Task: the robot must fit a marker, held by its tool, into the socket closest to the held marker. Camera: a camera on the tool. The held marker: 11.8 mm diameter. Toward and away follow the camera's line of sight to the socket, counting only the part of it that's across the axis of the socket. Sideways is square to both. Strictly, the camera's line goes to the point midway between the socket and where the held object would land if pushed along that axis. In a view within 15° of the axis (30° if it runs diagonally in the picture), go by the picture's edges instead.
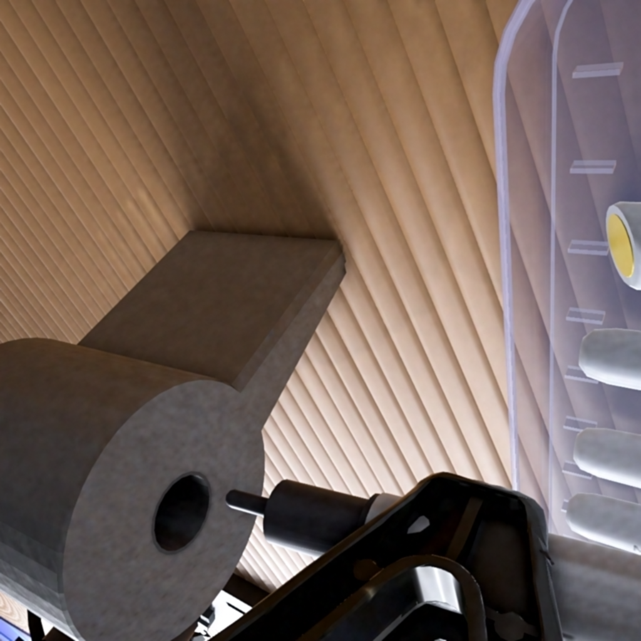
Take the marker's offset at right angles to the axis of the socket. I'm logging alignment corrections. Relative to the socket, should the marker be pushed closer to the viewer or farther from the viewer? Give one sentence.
It should be pushed farther from the viewer.

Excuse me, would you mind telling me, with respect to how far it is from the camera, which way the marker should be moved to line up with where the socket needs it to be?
Farther from the camera

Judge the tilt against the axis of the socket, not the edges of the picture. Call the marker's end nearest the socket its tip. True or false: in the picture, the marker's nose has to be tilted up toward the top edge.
True

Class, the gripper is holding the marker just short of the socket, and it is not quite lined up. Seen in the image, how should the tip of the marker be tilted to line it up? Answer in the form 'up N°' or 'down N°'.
up 4°

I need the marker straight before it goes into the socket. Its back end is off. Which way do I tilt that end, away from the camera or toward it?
Toward the camera.

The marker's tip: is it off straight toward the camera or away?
Toward, by 2°.

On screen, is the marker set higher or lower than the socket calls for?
higher
